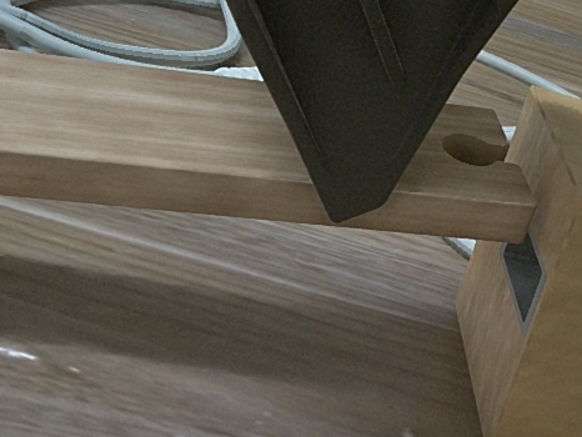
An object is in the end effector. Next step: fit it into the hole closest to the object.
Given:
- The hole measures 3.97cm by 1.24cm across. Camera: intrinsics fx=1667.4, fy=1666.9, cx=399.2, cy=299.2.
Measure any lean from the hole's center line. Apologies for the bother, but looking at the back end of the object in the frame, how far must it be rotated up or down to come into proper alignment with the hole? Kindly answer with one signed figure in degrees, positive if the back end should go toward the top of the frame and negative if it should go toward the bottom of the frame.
+9°
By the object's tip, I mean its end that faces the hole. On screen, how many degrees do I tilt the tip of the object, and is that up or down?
9°, down
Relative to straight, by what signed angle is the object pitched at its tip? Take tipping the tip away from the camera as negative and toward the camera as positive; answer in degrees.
-10°
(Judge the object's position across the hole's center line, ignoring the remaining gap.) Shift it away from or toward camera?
Toward
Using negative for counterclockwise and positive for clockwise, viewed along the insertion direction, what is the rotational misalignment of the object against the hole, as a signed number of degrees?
+14°
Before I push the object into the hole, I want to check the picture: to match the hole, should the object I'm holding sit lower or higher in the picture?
lower
